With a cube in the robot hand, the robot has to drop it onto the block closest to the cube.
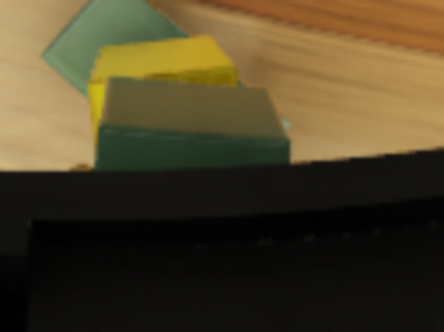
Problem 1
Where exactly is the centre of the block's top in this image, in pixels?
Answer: [170, 145]
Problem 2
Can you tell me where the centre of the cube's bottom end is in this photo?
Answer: [180, 155]
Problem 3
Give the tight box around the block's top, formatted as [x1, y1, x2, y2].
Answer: [86, 65, 252, 221]
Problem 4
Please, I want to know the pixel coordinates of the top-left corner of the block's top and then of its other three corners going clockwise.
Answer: [86, 81], [236, 65], [252, 205], [103, 221]
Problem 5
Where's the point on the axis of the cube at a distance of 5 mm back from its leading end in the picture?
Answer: [181, 164]
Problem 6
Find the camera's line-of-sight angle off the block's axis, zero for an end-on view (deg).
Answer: 13 deg
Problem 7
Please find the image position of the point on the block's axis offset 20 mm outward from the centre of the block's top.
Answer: [173, 169]
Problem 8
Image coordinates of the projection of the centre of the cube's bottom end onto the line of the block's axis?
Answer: [171, 155]
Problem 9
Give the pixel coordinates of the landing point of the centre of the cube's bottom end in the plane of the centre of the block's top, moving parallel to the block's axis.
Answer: [179, 144]
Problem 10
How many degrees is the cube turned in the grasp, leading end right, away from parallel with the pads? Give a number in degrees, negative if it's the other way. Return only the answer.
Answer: 0
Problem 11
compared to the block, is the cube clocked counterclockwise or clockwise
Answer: clockwise
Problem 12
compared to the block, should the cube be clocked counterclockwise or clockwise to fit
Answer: counterclockwise
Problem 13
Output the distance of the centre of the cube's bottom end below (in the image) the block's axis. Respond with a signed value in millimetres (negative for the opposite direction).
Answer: -0.1
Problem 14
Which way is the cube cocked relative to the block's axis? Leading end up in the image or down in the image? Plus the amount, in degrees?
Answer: Up, 8 deg
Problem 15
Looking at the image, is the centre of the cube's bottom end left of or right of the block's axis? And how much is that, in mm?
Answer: Right, 1.7 mm
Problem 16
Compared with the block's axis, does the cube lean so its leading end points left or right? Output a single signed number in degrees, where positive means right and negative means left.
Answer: +1
